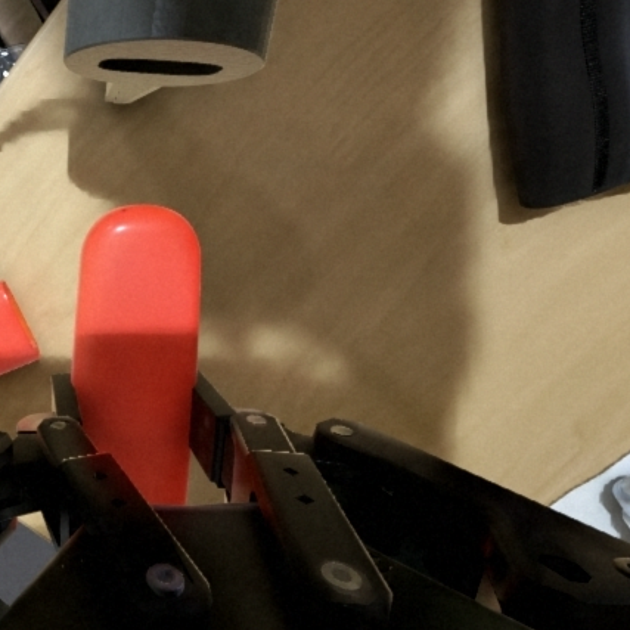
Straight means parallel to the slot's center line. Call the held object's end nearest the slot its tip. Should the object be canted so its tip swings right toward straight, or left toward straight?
Right

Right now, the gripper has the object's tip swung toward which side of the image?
Left

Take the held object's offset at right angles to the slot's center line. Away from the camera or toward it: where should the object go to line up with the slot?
Away from it

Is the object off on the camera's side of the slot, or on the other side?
the camera's side

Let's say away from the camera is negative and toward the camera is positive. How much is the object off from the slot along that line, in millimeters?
+12.4 mm
